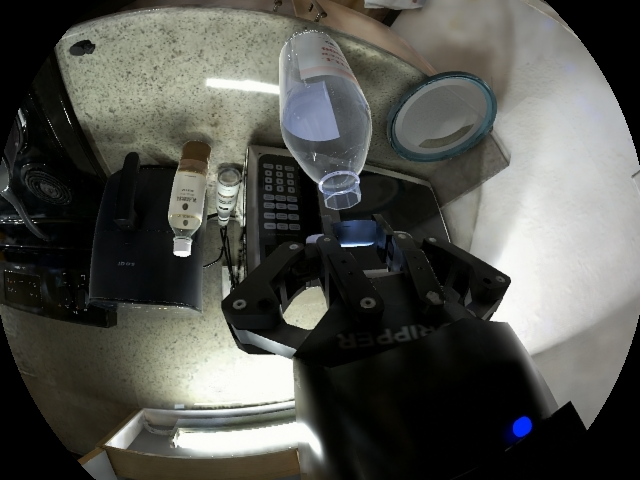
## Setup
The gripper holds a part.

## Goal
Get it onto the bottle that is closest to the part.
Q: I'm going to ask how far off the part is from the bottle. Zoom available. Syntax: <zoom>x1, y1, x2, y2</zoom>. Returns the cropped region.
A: <zoom>300, 160, 400, 260</zoom>
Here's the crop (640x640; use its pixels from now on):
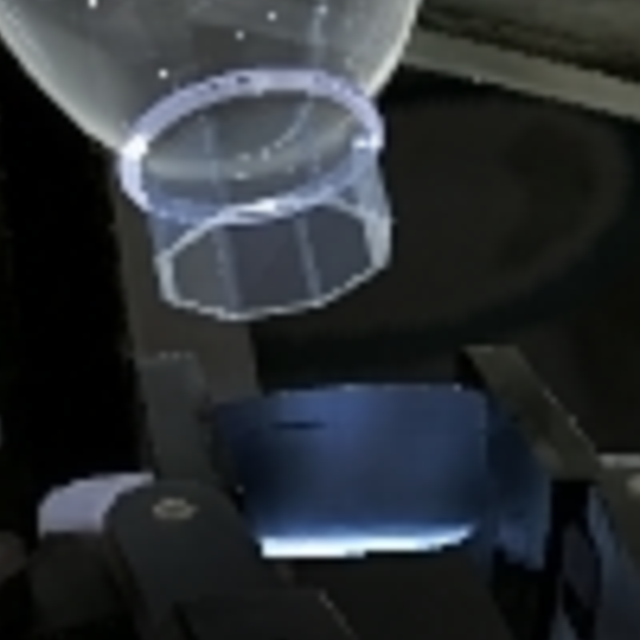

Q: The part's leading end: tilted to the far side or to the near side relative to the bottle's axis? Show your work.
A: If it were straight, the part would be seen about 68° from end-on
It's seen about 83° from end-on
Its tail end leans 83 - 68 = 15° to the far side, so its leading end points to the near side
So: near side

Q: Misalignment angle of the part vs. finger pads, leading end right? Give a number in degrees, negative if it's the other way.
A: 0

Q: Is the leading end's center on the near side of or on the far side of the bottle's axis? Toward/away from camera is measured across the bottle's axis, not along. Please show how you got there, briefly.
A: Leading end at (338, 403), bottle at (275, 262)
Gap along the axis ≈ 13.0 mm
Pushed straight on, it lands at (318, 302)
Its miss has a component of 47.6 px to the far side
Scale that way ≈ 4.07 px/mm
Offset = 47.6 / 4.07 = 11.7 mm
So: far side

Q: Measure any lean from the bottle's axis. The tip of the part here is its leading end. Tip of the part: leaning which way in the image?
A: Right

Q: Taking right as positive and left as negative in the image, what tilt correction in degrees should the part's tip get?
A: -7°

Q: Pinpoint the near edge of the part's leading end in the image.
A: (331, 383)

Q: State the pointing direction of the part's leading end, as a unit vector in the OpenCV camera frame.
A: [-0.05, -1.00, 0.06]

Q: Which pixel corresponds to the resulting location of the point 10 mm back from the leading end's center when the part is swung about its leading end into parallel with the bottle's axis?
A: (355, 486)

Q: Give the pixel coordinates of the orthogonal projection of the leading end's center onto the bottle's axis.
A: (296, 369)
